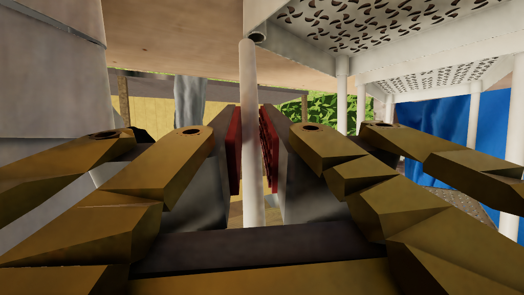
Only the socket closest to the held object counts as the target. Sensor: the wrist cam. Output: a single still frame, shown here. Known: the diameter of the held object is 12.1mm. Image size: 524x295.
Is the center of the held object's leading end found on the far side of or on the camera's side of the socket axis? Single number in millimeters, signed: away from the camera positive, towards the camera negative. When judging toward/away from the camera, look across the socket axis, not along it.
-4.8

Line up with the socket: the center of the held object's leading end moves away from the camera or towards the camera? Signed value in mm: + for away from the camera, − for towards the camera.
4.8

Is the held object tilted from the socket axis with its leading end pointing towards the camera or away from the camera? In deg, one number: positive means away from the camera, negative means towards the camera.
21

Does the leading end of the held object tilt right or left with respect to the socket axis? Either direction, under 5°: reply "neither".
neither

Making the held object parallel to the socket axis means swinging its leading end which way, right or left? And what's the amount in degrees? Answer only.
right, 1°
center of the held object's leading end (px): (246, 45)
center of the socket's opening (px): (256, 38)
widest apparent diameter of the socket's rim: 16 px
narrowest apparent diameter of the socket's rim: 9 px
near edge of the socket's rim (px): (256, 33)
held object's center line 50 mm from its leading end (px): (249, 103)
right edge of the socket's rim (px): (264, 38)
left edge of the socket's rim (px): (248, 38)
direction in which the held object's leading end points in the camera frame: [-0.06, -0.96, 0.29]
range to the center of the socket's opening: 16.0 cm
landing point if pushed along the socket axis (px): (246, 34)
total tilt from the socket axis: 21°
